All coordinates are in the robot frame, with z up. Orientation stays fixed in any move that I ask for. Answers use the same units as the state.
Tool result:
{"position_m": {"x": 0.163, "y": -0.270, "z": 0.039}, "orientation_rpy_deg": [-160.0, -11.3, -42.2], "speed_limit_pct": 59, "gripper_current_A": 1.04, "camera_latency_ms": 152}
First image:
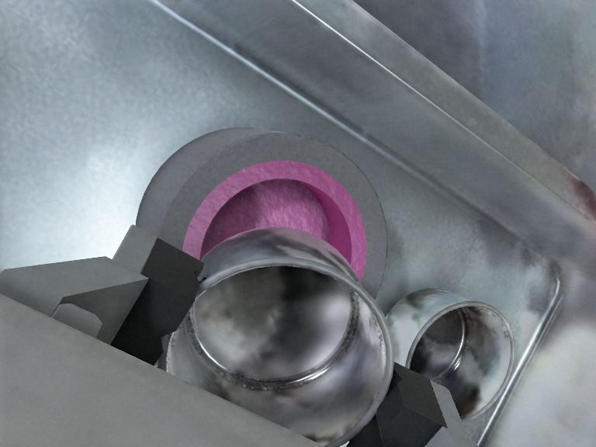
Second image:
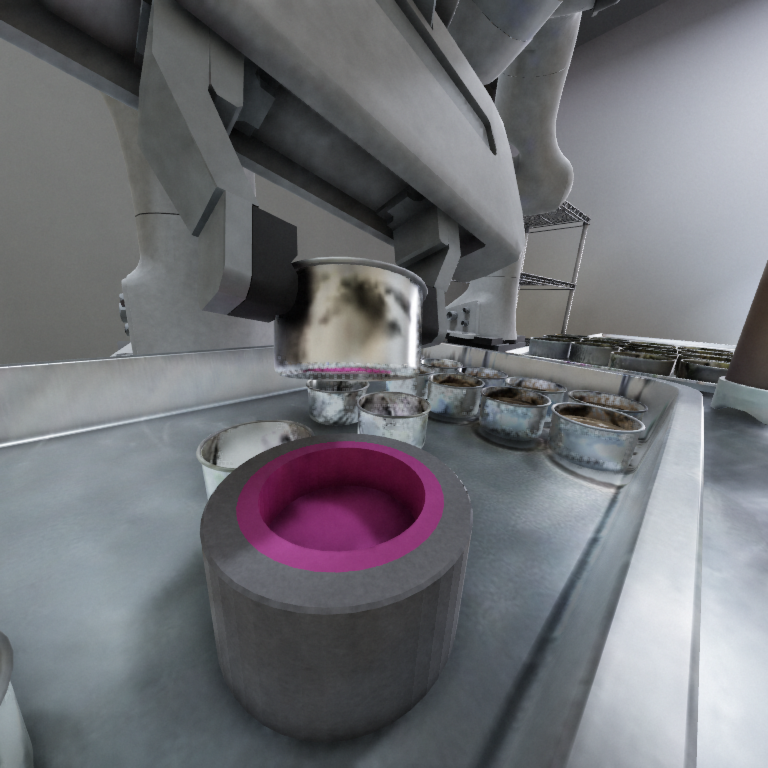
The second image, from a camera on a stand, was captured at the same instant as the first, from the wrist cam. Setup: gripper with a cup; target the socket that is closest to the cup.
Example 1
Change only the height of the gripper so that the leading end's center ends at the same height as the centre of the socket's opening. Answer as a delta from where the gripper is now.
{"x": 0.000, "y": 0.000, "z": -0.026}
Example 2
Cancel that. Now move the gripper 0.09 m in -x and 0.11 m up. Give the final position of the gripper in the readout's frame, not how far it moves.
{"x": 0.073, "y": -0.270, "z": 0.149}
